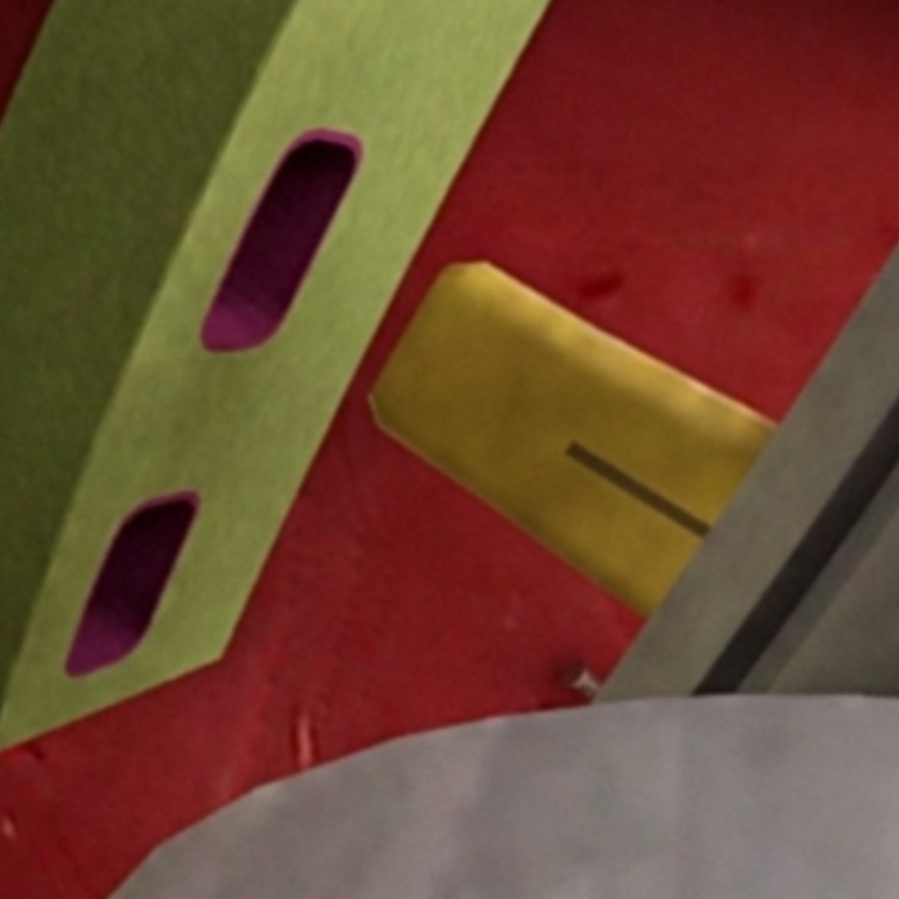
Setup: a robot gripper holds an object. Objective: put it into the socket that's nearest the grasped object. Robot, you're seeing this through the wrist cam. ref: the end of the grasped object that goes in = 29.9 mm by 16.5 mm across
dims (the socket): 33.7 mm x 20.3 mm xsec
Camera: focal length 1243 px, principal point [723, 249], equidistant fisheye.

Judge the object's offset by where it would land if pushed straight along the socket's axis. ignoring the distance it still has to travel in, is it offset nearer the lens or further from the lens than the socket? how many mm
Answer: further from the lens, 3 mm

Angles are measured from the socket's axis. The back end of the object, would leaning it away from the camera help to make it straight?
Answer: No
